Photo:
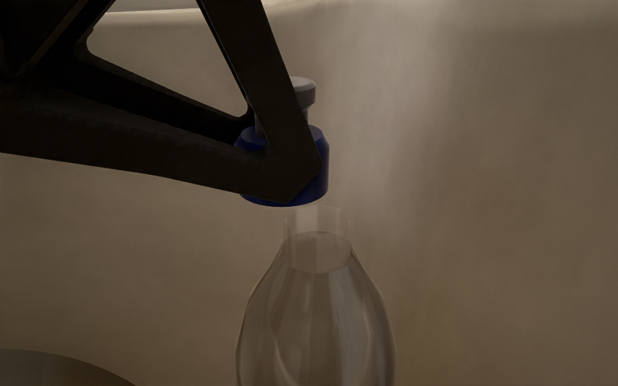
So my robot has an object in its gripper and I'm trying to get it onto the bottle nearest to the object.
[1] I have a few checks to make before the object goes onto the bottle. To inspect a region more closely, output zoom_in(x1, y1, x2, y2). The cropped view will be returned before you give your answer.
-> zoom_in(170, 90, 420, 340)
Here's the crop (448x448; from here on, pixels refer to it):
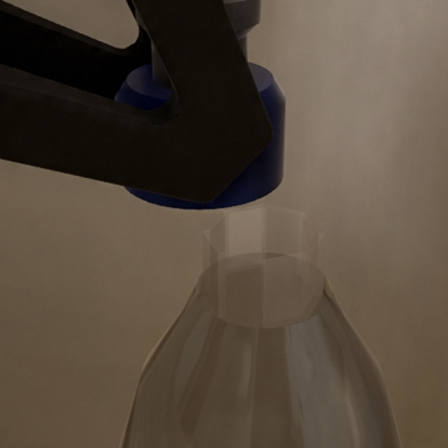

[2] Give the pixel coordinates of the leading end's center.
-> [202, 171]

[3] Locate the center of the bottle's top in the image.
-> [264, 231]

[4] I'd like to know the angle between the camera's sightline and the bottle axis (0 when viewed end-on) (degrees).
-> 61°

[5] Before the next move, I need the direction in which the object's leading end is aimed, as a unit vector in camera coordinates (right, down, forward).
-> [-0.01, 0.90, 0.44]

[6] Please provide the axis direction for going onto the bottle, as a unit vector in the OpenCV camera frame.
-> [0.00, 0.90, 0.43]

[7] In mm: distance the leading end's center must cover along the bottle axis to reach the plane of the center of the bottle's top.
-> 12.0 mm

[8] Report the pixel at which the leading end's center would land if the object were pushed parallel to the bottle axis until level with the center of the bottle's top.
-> [204, 236]

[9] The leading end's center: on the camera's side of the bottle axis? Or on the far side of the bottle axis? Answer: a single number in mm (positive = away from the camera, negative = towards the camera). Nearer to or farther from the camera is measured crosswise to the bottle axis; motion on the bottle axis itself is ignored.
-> -1.4

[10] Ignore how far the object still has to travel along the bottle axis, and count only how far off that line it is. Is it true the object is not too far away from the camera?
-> Yes
